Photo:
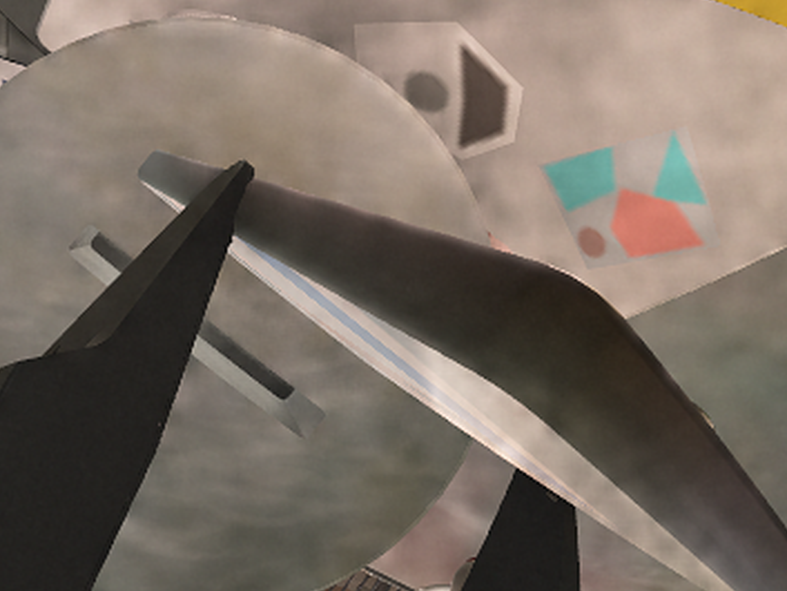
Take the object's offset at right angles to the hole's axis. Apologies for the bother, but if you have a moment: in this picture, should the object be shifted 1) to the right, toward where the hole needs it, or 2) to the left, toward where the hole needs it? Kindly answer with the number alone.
2
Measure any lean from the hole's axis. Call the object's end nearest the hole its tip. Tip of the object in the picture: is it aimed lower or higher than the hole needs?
higher
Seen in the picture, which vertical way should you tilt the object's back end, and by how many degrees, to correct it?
Up, 8.2°
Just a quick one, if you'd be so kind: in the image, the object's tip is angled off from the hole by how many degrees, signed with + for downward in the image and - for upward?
-8.2°
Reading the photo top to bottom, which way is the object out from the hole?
Toward the top
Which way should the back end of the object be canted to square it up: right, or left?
It should be canted left.
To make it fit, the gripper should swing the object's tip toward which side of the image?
Right
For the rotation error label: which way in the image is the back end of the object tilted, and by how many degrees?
Right, 12.7°
